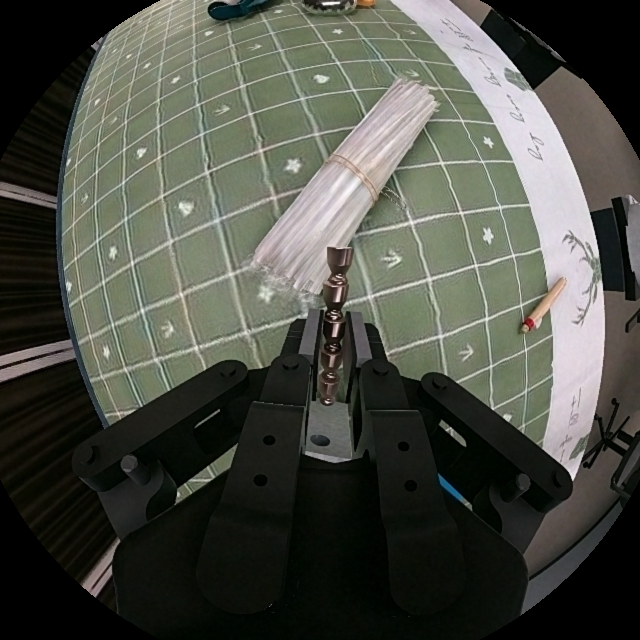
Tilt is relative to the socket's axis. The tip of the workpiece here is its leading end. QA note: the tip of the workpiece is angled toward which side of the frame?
Right

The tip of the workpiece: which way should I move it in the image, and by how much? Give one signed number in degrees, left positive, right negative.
7°

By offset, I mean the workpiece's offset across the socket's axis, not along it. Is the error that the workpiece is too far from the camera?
No

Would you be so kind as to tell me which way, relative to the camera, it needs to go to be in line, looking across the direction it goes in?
Away from the camera

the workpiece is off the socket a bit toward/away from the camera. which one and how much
toward, 4.1 mm

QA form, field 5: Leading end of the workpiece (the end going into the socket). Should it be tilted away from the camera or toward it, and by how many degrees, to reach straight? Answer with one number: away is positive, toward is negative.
-13°

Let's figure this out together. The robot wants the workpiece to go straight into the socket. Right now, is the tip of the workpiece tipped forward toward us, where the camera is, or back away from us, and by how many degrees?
Back away from us, 13 degrees.

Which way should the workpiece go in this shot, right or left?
It should go right.

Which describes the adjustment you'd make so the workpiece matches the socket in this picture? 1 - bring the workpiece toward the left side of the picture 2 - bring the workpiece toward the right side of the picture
2
